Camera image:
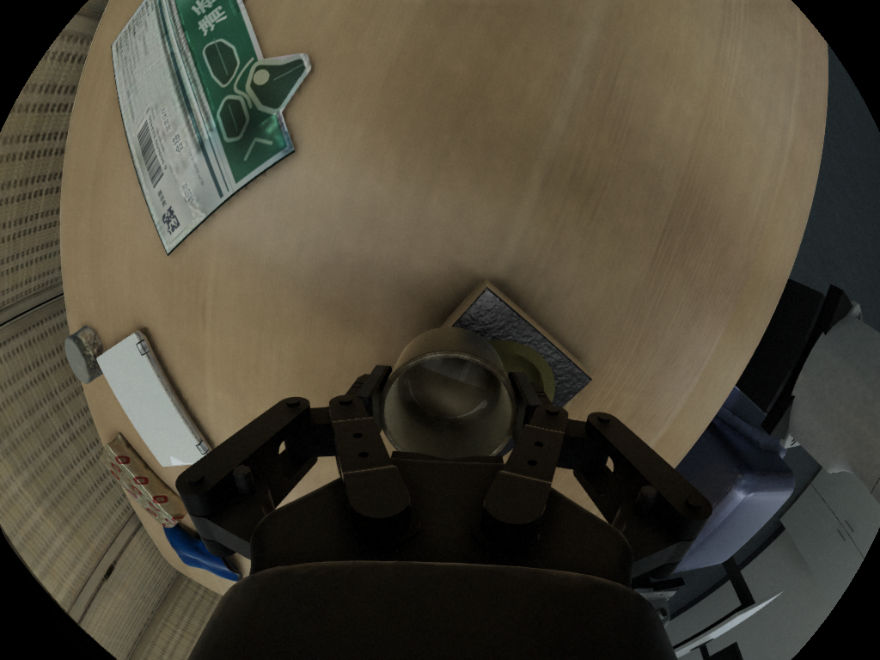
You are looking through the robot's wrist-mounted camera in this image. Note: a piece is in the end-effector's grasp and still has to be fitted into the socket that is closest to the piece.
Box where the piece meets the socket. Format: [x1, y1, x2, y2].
[280, 130, 650, 500]
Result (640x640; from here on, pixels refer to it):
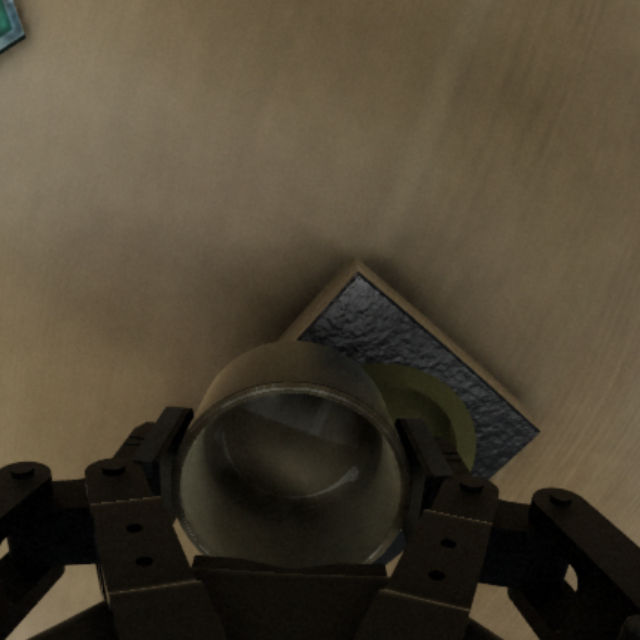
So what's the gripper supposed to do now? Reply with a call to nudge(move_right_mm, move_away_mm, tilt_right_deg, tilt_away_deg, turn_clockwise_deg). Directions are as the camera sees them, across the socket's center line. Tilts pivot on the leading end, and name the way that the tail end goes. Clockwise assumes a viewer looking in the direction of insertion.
nudge(24.8, 26.1, -1, 7, 0)
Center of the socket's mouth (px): (374, 458)
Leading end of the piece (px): (293, 430)
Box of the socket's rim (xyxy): [289, 383, 456, 522]
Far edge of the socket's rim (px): (376, 522)
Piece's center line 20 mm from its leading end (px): (292, 461)
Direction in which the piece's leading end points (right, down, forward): [0.04, -0.26, 0.96]
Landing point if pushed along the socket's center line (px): (294, 398)
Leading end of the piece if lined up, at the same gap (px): (380, 494)
